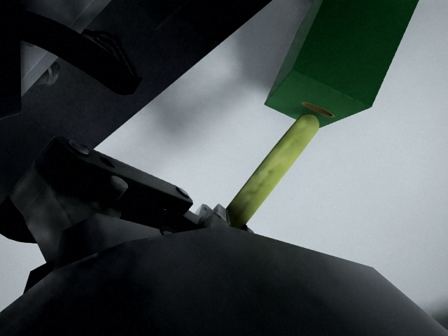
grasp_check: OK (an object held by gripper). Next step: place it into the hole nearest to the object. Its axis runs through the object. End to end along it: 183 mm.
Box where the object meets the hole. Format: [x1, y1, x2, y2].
[250, 90, 380, 220]
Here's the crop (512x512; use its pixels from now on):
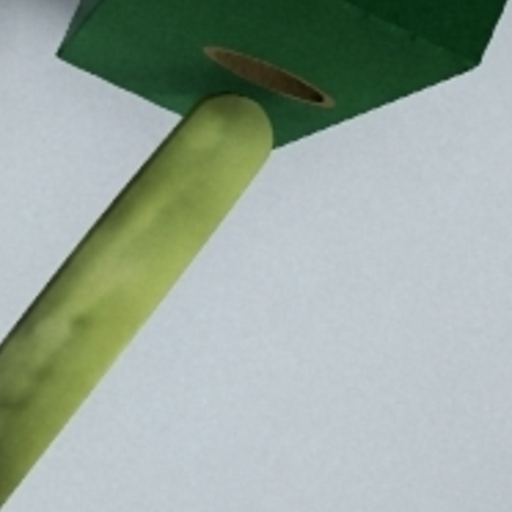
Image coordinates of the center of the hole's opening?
(268, 76)
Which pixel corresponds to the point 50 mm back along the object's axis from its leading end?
(30, 388)
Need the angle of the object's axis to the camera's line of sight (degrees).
70 degrees
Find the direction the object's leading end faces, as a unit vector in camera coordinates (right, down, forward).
[0.62, -0.78, 0.07]
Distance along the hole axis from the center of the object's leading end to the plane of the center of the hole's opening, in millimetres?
2.9 mm
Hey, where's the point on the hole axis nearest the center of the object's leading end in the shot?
(259, 96)
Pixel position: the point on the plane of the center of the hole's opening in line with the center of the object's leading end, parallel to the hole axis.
(258, 89)
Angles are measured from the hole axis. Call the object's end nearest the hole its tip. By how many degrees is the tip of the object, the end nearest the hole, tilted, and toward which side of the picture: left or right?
13° to the right
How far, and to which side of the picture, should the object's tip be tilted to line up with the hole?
13° to the left
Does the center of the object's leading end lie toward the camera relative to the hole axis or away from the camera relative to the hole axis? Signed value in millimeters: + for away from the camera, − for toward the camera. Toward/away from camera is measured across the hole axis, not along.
6.9
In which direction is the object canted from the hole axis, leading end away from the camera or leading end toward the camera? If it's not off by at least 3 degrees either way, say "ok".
away
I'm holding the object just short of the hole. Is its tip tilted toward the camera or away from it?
Away from the camera.
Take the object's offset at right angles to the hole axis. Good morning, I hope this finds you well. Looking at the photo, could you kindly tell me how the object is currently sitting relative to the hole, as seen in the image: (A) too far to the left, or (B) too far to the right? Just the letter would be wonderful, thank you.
A
